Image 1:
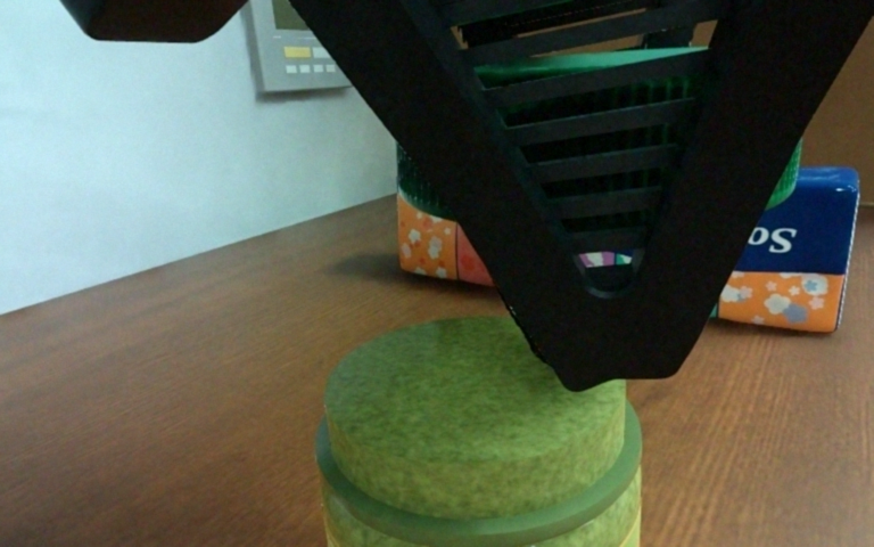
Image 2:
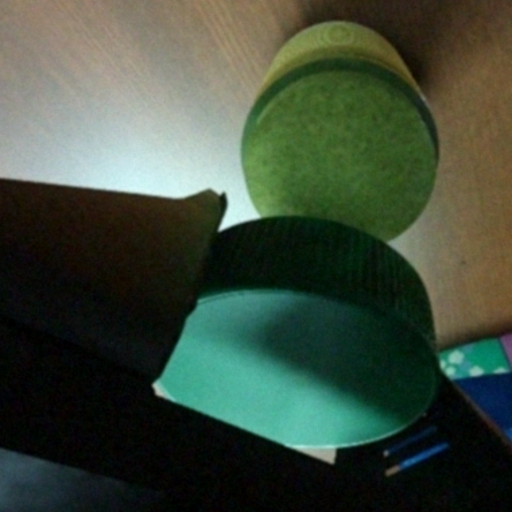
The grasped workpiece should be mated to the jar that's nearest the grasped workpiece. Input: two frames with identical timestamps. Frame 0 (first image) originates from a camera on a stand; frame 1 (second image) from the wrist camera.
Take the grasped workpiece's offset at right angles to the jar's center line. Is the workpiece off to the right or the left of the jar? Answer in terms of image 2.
It's off to the left.
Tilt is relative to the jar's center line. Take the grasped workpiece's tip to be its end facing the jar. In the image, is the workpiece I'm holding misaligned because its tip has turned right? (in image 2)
Yes
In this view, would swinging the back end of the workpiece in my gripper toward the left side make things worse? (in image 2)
Yes
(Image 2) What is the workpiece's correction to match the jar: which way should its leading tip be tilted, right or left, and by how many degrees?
Left, 3.1 degrees
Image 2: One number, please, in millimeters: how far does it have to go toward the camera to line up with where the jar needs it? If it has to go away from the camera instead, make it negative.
+20.1 mm
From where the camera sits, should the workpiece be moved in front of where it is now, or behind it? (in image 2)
in front
